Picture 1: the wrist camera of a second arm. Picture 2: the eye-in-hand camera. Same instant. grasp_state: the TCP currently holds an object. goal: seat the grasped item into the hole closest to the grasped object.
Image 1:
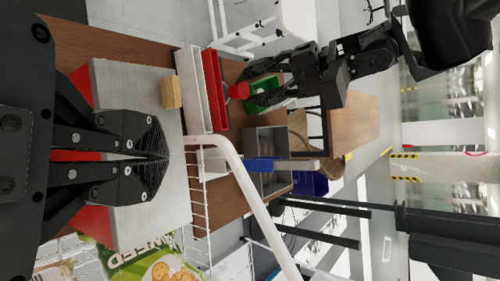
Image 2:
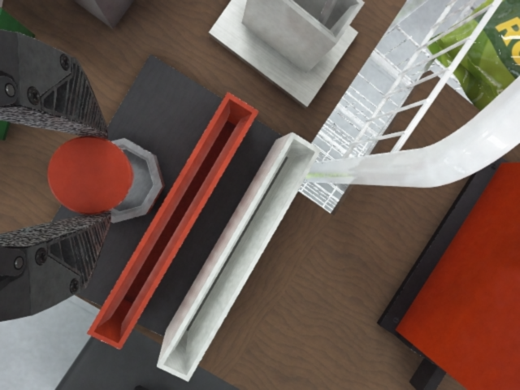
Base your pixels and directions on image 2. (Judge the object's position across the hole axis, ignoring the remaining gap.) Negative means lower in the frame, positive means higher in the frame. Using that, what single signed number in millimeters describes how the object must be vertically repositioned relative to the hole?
-3.9 mm
